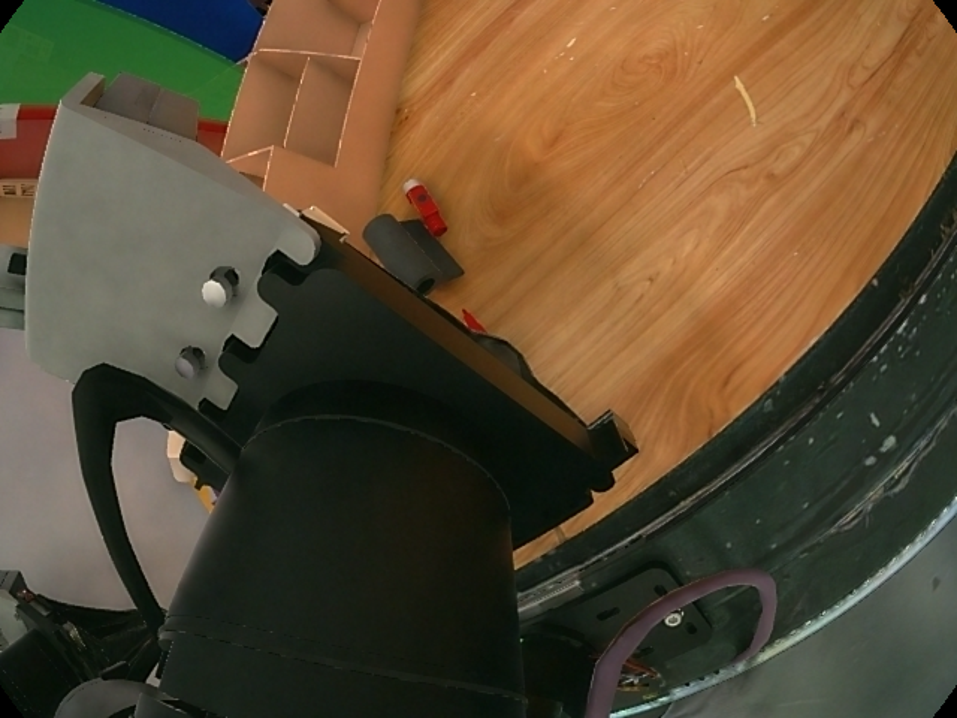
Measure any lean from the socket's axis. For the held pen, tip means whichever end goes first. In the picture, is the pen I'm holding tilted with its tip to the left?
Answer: No

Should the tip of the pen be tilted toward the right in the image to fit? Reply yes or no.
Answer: no

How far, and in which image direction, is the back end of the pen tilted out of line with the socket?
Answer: 6° to the left

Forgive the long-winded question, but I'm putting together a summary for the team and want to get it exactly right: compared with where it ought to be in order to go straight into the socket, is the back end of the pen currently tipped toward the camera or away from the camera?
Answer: Toward

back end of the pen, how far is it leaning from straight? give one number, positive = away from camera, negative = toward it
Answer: -15°

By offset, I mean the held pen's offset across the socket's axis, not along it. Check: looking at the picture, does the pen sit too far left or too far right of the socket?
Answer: Too far right

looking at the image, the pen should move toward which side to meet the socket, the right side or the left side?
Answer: the left side

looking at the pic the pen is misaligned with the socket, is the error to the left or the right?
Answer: to the right
